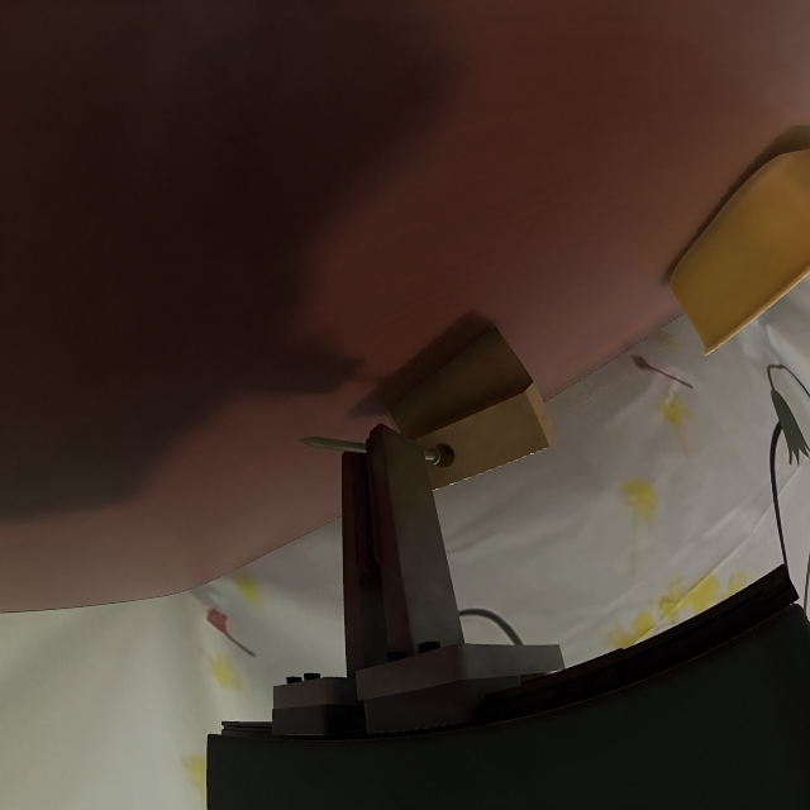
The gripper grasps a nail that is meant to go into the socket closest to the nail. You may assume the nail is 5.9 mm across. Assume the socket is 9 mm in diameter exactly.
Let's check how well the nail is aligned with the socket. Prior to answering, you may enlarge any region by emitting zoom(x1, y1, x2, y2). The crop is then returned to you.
zoom(370, 410, 500, 540)
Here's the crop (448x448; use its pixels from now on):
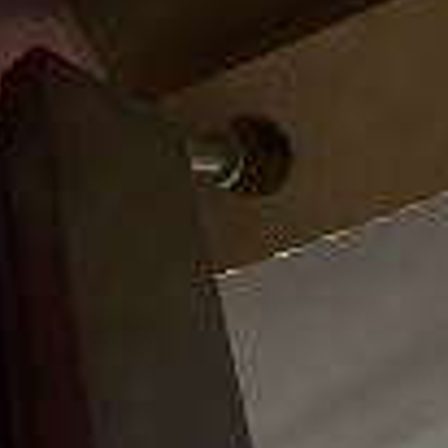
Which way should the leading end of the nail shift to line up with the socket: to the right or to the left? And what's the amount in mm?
Right, 2.8 mm
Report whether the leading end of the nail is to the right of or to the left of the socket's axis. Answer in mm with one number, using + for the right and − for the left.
-2.8
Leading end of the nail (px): [220, 158]
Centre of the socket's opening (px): [251, 156]
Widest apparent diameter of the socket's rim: 87 px
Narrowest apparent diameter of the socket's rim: 77 px
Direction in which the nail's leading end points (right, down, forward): [0.63, 0.16, 0.76]
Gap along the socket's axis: 2.0 mm
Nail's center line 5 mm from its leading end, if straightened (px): [203, 173]
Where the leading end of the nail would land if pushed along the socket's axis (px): [226, 153]
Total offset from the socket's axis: 2.8 mm
